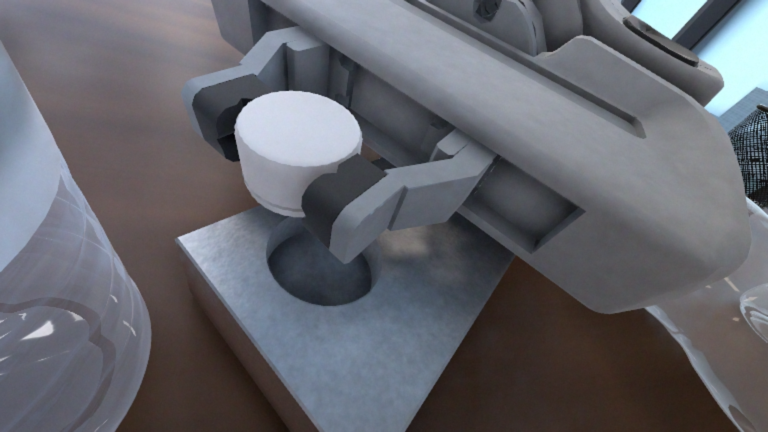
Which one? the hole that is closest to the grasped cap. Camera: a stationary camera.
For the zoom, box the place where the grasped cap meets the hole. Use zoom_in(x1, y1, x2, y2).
zoom_in(120, 100, 420, 400)
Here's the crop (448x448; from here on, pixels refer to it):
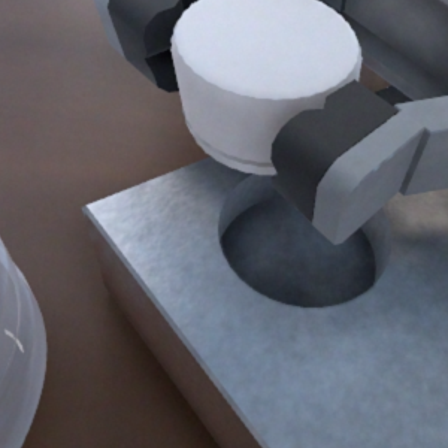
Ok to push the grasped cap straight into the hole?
No. Tilt the grasped cap's rear end 5.8° to the right and 7.9° further from the camera, pivoting on its lower end. Move the grasped cap 12 mm to the right and 19 mm nearer to the camera. Then guide it straight in.
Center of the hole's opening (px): (310, 226)
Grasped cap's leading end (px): (272, 112)
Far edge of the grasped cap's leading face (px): (286, 62)
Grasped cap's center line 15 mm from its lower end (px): (272, 51)
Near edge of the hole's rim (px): (297, 306)
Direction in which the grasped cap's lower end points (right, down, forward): [-0.22, 0.58, 0.78]
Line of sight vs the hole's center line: 36.9°
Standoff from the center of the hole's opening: 9 mm
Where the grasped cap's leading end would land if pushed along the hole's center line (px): (267, 145)
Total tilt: 9.8°
